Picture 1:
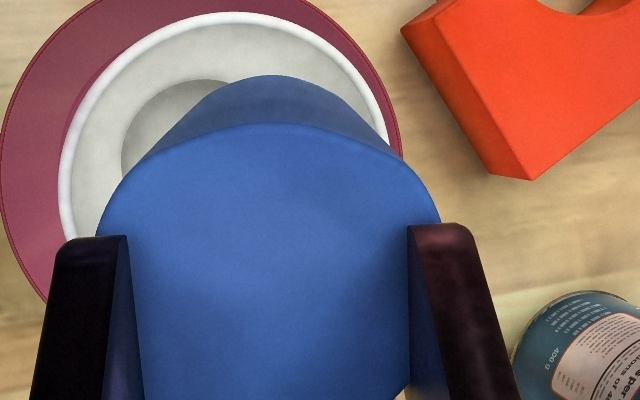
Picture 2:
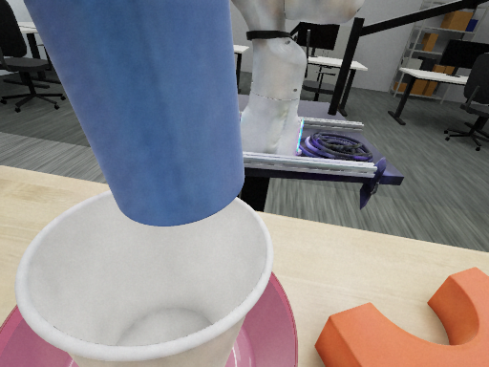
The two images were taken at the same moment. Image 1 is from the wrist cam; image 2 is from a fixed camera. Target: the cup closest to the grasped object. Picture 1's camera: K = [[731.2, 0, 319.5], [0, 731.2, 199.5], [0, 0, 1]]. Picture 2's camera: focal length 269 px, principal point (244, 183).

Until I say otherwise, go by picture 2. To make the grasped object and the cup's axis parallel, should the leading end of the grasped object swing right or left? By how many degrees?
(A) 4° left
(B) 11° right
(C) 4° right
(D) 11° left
D

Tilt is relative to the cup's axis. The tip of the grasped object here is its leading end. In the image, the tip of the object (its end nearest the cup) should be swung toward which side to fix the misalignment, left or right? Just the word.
left

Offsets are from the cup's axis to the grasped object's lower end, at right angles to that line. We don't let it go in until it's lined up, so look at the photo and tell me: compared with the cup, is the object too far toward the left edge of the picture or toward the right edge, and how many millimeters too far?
Toward the right edge, 7.6 mm

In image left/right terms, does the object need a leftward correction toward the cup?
Yes

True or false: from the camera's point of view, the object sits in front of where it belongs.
False

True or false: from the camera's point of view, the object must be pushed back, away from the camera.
False

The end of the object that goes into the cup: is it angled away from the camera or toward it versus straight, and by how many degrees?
Away from the camera, 2°

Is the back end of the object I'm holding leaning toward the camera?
Yes.

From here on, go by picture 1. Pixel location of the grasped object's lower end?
(273, 165)

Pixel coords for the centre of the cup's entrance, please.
(233, 181)

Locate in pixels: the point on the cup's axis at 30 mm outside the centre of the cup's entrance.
(251, 194)

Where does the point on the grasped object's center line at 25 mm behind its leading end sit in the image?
(276, 191)

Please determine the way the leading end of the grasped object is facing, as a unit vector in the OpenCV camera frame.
[-0.08, -0.23, 0.97]

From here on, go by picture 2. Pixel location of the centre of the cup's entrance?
(160, 238)

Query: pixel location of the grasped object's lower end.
(183, 183)

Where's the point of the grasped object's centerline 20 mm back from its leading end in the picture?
(169, 125)

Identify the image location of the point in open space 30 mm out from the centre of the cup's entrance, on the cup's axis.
(156, 163)

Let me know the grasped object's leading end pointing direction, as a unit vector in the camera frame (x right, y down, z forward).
[0.05, 0.80, 0.60]

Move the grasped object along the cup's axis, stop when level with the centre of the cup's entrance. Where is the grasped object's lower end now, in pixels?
(182, 233)

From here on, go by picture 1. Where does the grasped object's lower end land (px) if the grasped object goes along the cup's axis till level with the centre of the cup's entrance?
(257, 159)

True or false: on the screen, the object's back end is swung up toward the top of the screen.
False
